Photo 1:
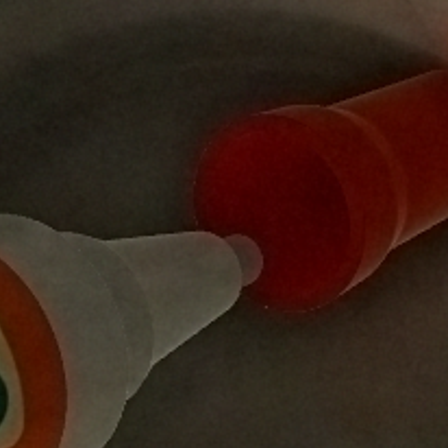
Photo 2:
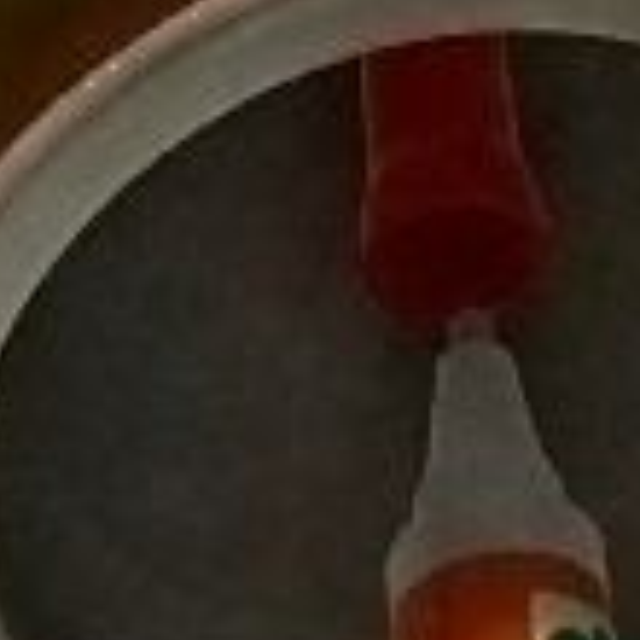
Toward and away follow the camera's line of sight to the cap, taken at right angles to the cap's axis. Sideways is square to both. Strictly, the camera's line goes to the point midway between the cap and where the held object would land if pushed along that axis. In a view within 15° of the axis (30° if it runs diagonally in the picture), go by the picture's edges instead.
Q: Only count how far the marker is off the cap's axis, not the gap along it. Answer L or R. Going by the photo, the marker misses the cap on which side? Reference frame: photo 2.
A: R

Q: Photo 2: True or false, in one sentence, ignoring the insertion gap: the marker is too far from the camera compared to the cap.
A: True, it is too far from the camera.

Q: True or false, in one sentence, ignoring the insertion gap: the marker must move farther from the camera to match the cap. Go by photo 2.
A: False, it must not move farther from the camera.

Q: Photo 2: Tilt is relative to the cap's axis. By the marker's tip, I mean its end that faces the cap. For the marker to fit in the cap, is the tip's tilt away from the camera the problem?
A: Yes

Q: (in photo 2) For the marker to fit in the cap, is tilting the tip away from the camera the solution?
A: No
